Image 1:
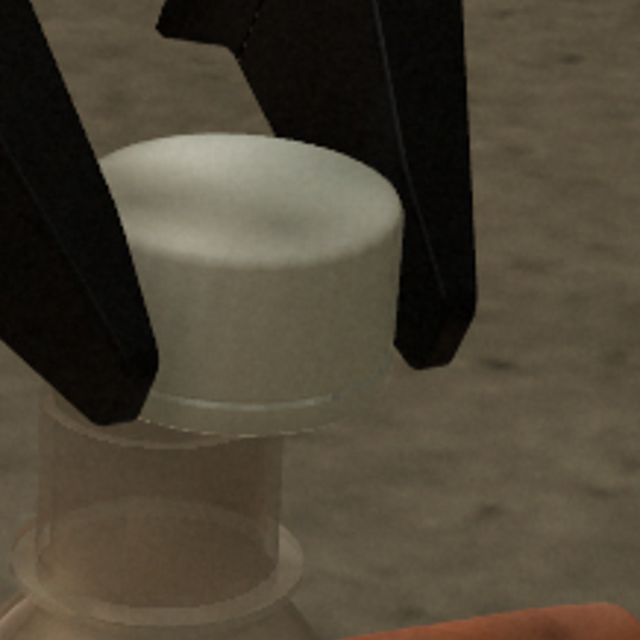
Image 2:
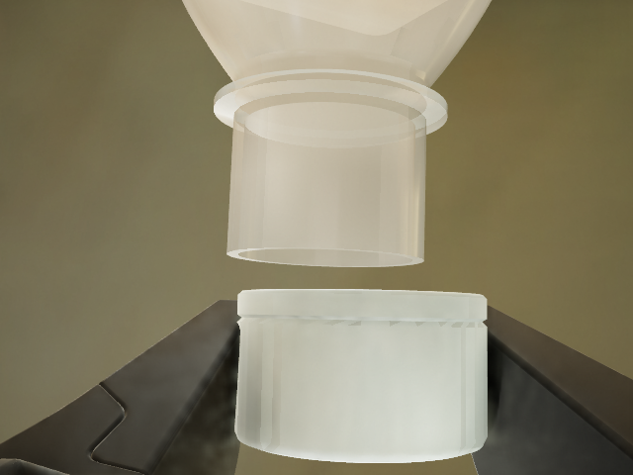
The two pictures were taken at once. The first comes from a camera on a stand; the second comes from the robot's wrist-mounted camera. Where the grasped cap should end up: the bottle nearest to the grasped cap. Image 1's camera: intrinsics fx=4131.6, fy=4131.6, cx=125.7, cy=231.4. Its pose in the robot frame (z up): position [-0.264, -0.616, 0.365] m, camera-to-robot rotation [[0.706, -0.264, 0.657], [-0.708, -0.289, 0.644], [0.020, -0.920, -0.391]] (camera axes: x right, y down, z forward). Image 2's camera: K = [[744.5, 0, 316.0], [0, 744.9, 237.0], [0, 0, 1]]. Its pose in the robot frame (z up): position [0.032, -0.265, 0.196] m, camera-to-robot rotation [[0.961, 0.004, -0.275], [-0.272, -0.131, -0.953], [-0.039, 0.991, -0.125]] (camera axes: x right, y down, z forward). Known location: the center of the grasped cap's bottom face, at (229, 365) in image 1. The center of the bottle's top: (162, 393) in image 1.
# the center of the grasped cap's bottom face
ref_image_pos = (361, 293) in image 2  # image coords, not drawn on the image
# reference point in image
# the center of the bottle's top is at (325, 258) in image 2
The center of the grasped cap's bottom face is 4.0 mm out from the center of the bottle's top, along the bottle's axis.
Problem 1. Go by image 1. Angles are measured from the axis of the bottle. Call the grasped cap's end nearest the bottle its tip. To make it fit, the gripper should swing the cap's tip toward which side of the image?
Right
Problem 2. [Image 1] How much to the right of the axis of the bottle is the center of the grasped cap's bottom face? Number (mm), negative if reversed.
+7
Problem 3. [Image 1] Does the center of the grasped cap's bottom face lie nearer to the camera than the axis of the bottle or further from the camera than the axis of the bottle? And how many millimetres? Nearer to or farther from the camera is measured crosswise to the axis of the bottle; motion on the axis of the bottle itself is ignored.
1 mm nearer
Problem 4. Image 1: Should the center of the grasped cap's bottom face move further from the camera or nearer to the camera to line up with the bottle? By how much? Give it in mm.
1 mm further
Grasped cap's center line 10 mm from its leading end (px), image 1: (235, 274)
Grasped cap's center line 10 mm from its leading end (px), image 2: (360, 370)
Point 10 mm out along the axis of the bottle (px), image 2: (322, 338)
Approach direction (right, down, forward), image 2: [0.04, -0.99, 0.12]
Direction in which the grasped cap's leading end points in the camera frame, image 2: [0.02, -0.99, 0.10]
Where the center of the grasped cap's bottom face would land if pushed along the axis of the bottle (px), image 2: (362, 263)
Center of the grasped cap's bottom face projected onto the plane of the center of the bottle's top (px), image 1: (228, 401)
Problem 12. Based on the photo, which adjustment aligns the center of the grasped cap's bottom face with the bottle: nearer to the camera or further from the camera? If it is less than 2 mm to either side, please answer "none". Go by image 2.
Nearer
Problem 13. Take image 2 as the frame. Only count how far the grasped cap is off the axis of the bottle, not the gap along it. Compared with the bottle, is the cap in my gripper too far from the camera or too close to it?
It's too far from the camera.
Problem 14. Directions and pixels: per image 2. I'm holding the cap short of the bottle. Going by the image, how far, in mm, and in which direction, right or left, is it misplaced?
5 mm, right
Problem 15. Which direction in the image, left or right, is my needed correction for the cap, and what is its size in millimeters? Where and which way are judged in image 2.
Left, 5 mm
